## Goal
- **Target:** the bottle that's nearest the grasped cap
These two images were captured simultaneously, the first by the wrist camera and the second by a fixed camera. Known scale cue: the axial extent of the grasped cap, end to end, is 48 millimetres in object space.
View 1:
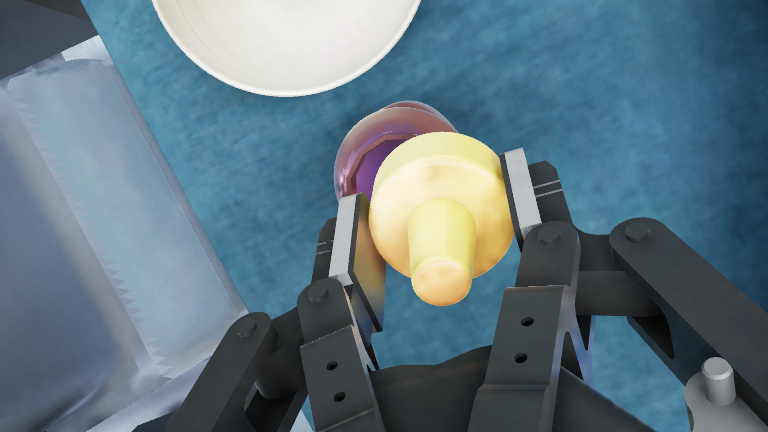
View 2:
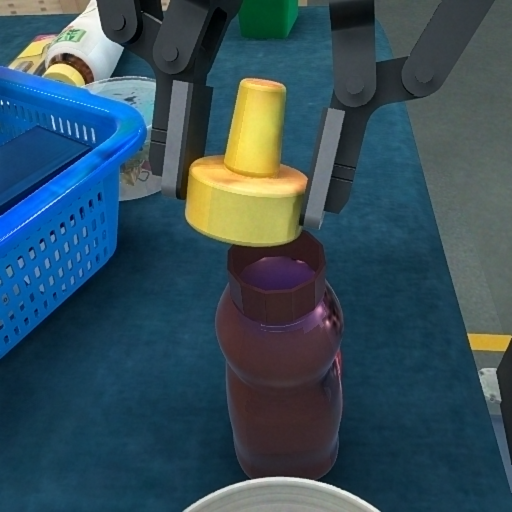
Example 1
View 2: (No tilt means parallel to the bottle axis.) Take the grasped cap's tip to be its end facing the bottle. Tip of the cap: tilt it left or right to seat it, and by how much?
Right by 12.1°
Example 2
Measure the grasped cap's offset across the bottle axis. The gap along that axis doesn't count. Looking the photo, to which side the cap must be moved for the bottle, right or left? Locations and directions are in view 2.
Right
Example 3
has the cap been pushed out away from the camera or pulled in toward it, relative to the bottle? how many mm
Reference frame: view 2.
pushed out away from the camera, 7.3 mm
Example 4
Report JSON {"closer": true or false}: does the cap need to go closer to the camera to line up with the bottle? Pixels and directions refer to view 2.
{"closer": true}
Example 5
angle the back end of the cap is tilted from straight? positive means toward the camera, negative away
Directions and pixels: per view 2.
-19.3°
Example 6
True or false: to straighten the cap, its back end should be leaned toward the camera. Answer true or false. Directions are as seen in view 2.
true
